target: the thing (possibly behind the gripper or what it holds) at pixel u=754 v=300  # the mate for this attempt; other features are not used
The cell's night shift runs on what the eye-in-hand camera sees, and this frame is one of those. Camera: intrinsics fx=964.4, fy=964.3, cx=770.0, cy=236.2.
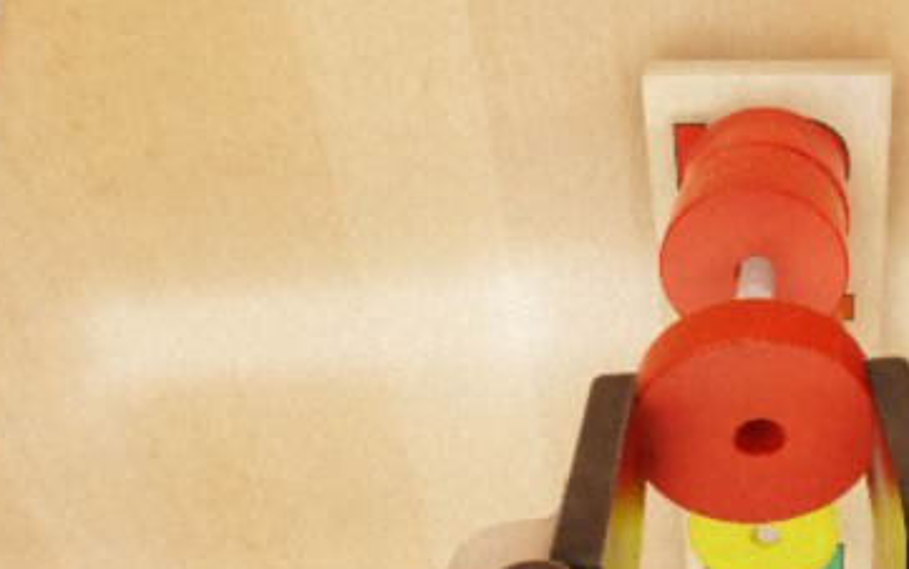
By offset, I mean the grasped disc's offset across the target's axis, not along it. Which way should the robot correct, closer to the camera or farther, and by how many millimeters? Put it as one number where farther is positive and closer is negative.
+3 mm

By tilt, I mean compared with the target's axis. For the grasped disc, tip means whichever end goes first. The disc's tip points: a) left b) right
a

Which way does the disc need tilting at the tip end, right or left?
Right

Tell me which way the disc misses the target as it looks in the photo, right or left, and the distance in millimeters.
Right, 2 millimeters

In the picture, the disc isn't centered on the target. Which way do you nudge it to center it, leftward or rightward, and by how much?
Leftward, 2 mm

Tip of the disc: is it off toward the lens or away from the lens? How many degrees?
Toward the lens, 3°
